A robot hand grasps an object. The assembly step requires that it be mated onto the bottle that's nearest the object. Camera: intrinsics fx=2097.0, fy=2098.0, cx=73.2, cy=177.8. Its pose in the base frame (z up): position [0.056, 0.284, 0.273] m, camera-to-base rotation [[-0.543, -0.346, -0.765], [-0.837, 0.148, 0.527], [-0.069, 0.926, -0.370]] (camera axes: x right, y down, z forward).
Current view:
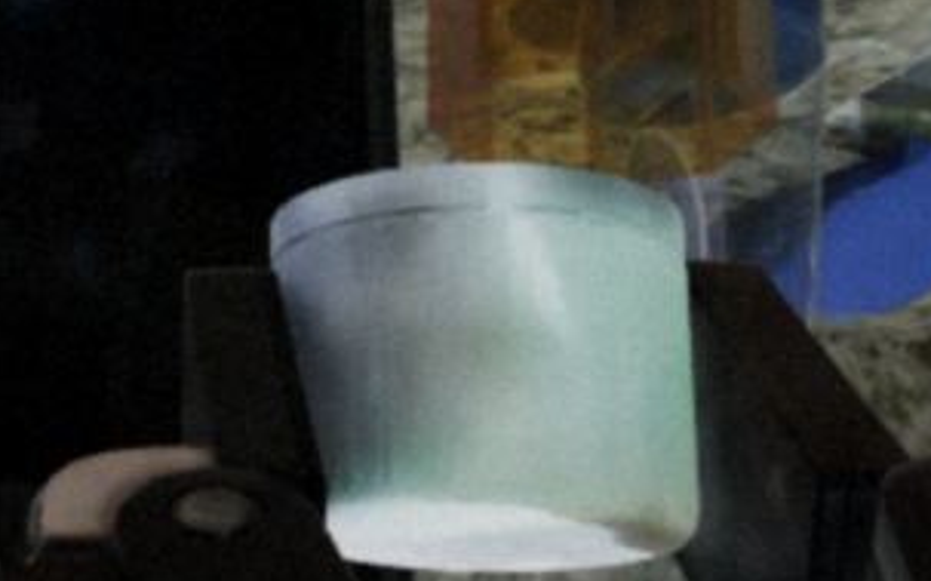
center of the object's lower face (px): (472, 226)
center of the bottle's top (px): (600, 128)
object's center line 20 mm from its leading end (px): (475, 479)
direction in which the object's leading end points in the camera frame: [0.05, -0.94, 0.33]
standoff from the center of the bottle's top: 8.2 mm
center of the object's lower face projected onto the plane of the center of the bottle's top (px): (472, 130)
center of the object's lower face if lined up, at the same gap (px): (602, 225)
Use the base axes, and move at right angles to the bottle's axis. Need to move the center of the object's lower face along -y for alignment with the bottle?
yes
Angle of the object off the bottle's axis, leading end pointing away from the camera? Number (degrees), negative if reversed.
-3
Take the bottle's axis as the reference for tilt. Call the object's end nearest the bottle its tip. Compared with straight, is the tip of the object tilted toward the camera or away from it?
The tip is tilted 3° toward the camera.
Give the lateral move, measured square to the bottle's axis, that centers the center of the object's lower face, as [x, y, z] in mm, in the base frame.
[-3.6, -9.2, 0.0]
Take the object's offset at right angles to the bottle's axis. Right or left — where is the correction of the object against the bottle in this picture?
Right
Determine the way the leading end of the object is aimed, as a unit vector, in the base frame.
[0.05, -0.01, -1.00]
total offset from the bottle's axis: 9.9 mm
